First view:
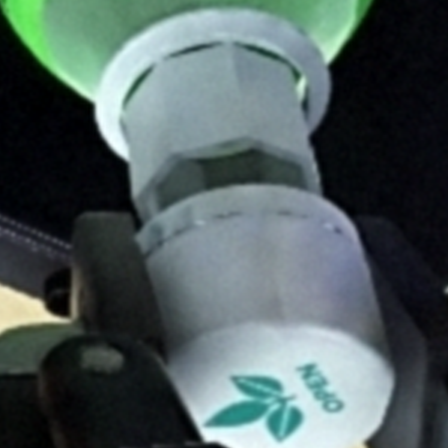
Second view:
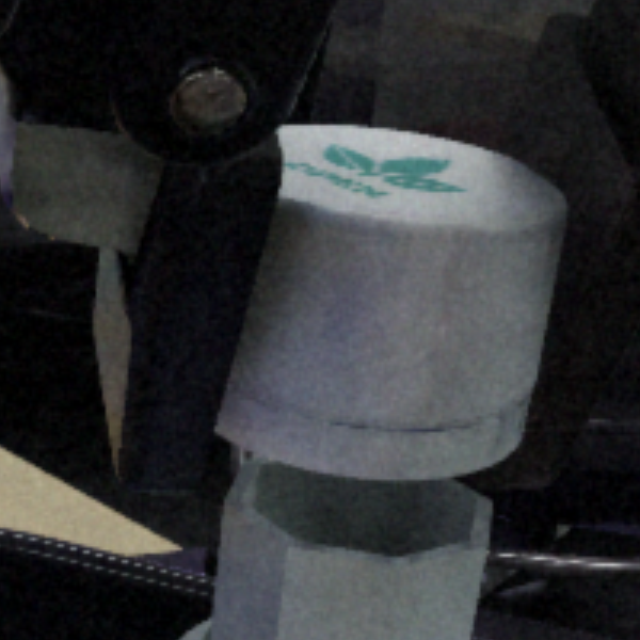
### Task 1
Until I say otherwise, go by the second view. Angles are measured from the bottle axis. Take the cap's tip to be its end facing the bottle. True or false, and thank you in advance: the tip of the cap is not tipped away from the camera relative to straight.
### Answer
False

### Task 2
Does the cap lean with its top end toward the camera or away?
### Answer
toward

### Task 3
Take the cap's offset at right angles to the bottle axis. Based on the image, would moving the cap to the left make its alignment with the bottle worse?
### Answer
Yes

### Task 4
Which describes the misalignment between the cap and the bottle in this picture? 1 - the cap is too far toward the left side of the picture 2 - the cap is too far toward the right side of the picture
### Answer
1

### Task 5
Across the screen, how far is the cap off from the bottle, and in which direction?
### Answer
1.7 mm to the left

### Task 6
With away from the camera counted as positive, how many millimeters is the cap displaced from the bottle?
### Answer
2.4 mm

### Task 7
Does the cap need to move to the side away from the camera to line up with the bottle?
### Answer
No

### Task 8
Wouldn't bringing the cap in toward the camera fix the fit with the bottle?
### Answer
Yes
